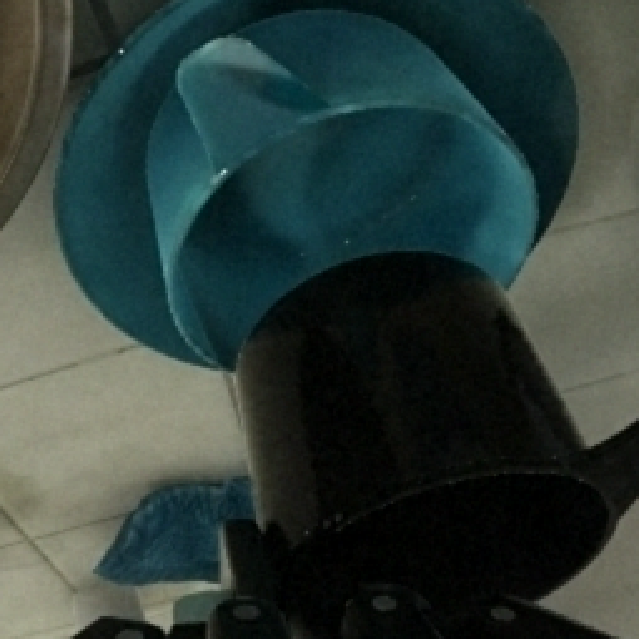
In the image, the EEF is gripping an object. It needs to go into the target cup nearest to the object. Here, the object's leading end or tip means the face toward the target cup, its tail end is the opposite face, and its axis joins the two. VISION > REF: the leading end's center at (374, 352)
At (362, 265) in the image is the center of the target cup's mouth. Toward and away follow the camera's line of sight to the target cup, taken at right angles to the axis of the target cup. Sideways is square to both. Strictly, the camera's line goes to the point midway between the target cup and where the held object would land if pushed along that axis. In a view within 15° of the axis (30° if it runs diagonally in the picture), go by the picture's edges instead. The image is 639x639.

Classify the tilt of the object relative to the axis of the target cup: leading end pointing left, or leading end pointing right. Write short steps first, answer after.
Leading end at (374, 352)
50 mm back along its center line: (433, 529)
If it were straight, that would be at (442, 533)
The difference has a component of 7.0 px left
At about 4.66 px/mm, that's 7.0 / 4.66 = 1.5 mm
Its tail end leans asin(1.5 / 50) = 2° that way, so its leading end points right
Answer: Right
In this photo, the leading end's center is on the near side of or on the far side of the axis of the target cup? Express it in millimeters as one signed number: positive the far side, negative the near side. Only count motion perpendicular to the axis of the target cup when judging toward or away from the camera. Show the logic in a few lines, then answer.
Leading end at (374, 352), target cup at (362, 265)
Gap along the axis ≈ 14.3 mm
Pushed straight in, it lands at (356, 308)
Its miss has a component of 38.1 px to the far side
Scale that way ≈ 2.6 px/mm
Offset = 38.1 / 2.6 = 14.7 mm
Answer: 14.7
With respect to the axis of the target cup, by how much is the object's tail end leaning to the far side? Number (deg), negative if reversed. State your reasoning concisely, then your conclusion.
If it were straight, the object would be seen about 55° from end-on
It's seen about 51° from end-on
Its tail end leans 55 - 51 = 4° to the near side, so its leading end points to the far side
Answer: -4
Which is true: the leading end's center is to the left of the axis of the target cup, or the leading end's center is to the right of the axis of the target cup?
Left
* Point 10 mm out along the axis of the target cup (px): (376, 295)
